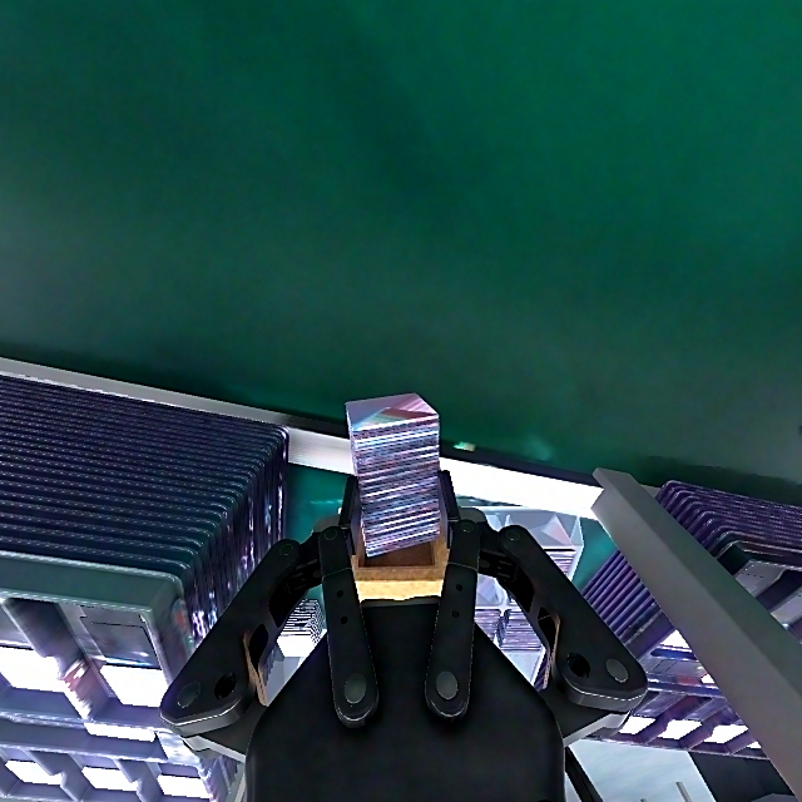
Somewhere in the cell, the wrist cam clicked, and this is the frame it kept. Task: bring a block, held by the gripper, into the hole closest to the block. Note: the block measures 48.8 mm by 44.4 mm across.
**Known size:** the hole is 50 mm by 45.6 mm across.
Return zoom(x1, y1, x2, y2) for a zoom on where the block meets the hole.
zoom(270, 370, 510, 610)
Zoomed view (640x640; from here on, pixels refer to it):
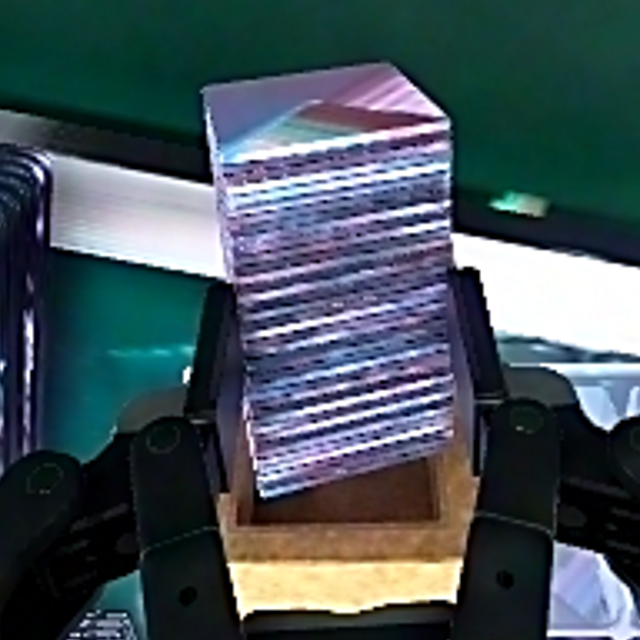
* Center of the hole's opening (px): [339, 442]
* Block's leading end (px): [338, 409]
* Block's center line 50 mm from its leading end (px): [327, 246]
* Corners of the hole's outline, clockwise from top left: [255, 377], [425, 373], [442, 521], [234, 526]
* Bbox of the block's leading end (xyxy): [237, 340, 455, 499]
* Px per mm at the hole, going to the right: 3.8
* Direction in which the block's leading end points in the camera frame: [0.05, 0.94, 0.33]
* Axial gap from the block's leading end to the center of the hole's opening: 7.0 mm
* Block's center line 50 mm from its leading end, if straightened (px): [330, 261]
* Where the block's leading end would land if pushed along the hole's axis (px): [339, 428]
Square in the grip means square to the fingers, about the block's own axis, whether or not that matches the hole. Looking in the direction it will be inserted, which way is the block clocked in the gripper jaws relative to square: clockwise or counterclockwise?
Counterclockwise
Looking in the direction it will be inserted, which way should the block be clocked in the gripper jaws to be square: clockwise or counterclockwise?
Clockwise
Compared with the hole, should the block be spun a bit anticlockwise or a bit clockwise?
clockwise
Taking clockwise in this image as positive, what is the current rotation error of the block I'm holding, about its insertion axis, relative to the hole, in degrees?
-15°
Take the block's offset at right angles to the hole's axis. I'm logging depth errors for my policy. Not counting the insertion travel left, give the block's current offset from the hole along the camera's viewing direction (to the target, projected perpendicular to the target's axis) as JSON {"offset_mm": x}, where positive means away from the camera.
{"offset_mm": 4.6}
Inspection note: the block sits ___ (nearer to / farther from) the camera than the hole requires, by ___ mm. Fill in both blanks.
Farther from, 4.6 mm
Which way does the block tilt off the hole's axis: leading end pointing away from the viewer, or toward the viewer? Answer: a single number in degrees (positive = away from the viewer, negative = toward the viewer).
-7
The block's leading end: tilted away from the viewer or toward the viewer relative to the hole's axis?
Toward
